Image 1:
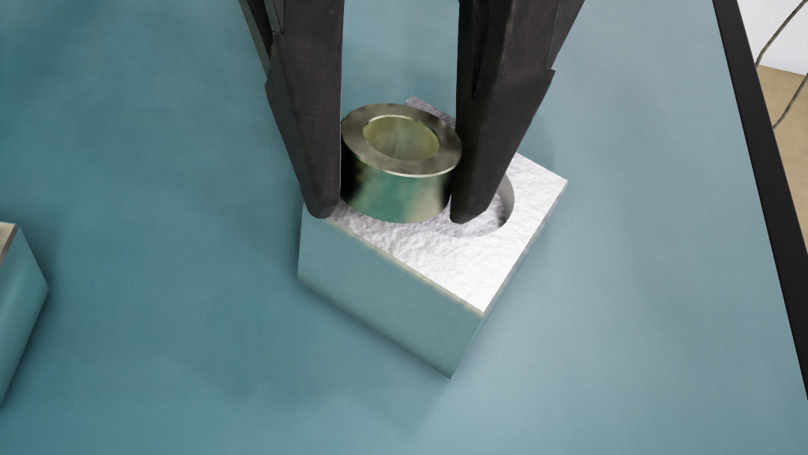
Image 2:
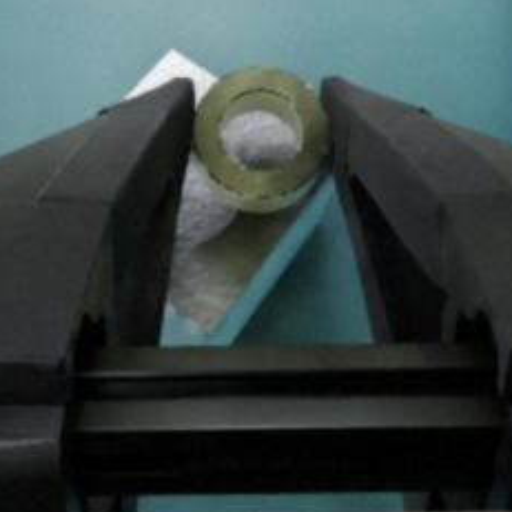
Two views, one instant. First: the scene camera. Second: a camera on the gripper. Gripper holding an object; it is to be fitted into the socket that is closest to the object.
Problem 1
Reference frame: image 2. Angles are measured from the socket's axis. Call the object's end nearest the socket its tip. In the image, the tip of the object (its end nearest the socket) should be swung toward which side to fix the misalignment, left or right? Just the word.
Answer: left

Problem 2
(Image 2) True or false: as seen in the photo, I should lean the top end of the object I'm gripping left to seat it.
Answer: False

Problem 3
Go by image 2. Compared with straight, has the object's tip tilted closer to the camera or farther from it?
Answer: Farther from the camera.

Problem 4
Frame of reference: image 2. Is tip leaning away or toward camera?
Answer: away

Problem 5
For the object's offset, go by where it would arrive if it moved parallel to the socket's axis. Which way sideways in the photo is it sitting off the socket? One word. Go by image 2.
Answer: right

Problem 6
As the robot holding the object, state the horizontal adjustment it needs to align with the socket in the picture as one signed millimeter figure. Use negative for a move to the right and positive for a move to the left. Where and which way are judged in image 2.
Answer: +15.2 mm

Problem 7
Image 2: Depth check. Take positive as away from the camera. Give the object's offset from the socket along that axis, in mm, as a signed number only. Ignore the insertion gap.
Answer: +6.3

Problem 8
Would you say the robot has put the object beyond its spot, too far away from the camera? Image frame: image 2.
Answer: Yes

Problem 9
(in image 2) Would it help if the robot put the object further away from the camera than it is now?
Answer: No
